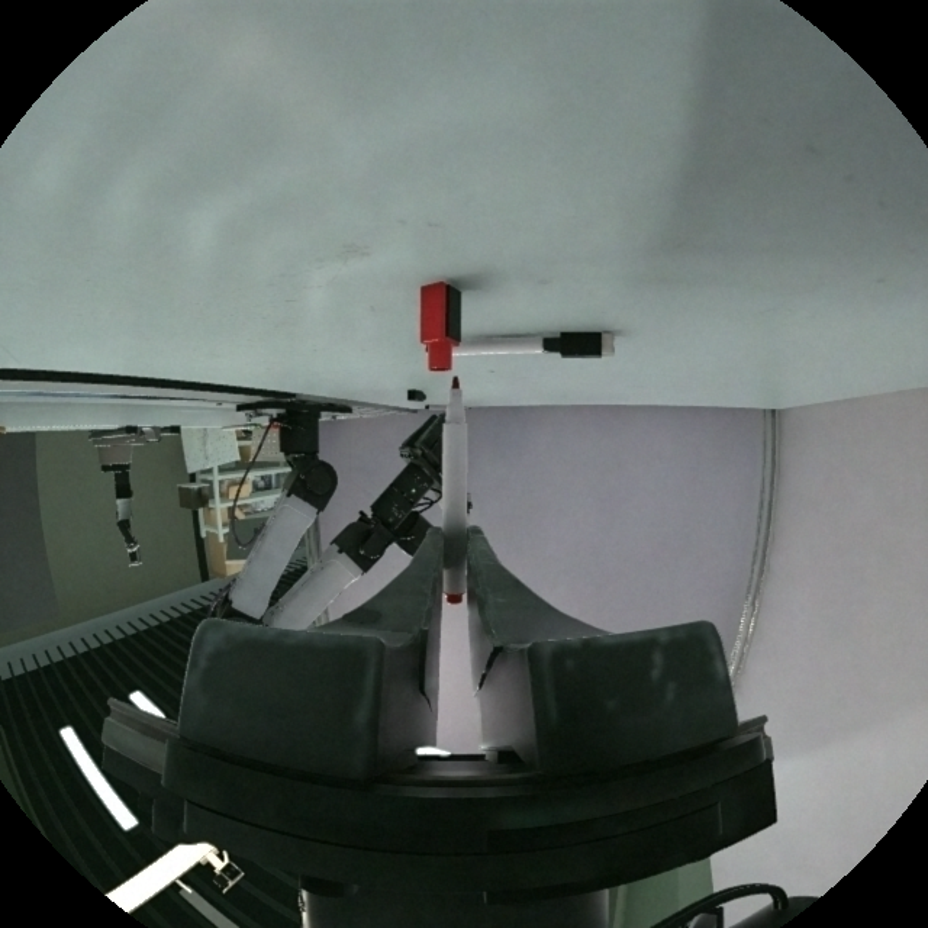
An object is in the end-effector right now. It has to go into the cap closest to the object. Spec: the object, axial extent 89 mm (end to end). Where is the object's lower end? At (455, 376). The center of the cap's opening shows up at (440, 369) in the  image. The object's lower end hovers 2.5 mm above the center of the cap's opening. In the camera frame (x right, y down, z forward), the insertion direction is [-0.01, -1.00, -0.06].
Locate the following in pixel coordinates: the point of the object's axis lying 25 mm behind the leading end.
(455, 441)

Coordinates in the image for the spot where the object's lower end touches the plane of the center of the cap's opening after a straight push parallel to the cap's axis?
(455, 369)

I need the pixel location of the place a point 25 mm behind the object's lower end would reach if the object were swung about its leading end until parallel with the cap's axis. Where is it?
(456, 441)

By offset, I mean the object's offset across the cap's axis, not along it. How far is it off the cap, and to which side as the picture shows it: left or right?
5.9 mm to the right

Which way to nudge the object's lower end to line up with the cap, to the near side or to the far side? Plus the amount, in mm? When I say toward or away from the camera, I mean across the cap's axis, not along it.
Unclear from this view: somewhere between 2.0 mm to the near side and 11.0 mm to the far side. I'd look again from closer, or from another side.

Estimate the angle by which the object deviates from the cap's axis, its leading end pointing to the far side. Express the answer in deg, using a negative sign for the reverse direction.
0
